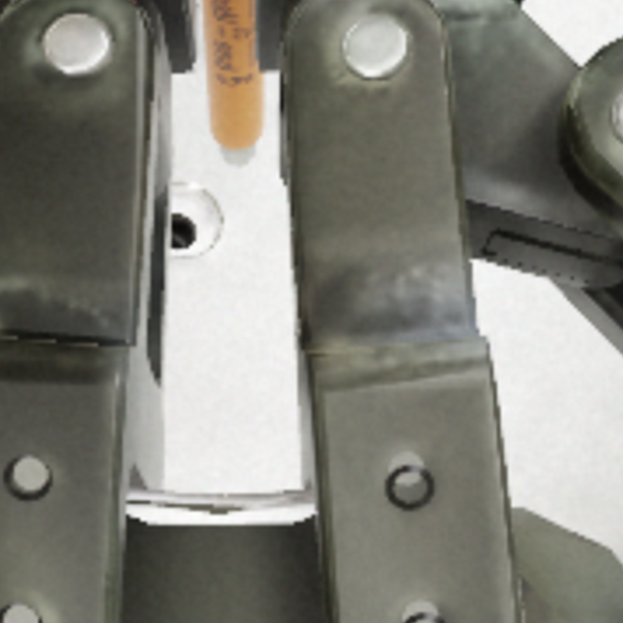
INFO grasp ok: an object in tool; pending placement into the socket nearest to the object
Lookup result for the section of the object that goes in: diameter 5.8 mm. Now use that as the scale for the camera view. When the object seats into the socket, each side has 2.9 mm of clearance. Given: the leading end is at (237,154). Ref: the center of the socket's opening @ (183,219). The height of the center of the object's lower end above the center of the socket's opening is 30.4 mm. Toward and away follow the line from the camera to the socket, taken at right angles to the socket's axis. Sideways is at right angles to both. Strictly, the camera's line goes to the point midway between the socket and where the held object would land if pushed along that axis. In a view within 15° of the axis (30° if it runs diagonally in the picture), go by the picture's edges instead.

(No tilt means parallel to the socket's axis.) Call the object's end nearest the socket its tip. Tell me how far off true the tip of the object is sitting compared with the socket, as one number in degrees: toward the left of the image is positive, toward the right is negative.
-9.6°
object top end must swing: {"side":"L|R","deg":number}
{"side":"R","deg":9.6}
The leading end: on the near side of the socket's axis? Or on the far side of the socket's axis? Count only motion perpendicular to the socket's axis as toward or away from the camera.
far side
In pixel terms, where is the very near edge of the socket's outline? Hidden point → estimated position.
(167,251)
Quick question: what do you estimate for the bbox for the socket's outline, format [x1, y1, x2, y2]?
[146, 185, 219, 254]
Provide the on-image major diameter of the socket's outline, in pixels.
75 px
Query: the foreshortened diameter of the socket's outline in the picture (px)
68 px
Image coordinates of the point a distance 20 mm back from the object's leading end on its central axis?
(235,101)
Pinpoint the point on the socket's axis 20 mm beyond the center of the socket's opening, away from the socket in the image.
(201,179)
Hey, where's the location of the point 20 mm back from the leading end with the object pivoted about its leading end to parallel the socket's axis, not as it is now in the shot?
(262,103)
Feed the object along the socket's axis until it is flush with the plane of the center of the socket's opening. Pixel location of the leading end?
(206,218)
